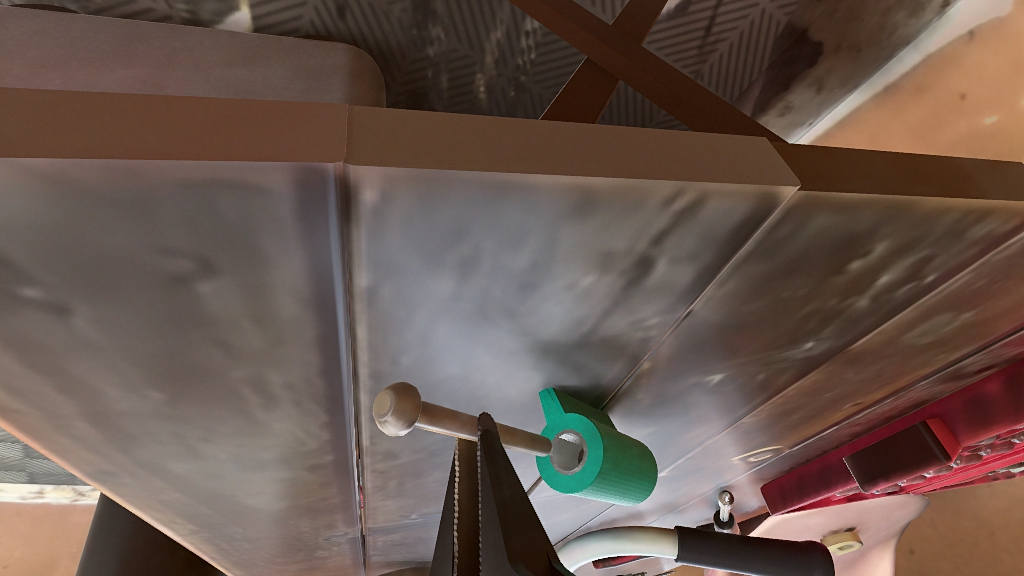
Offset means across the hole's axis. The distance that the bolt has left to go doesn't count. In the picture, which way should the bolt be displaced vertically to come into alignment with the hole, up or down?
Up

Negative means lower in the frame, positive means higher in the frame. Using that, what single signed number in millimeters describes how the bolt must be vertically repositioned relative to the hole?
+0.6 mm
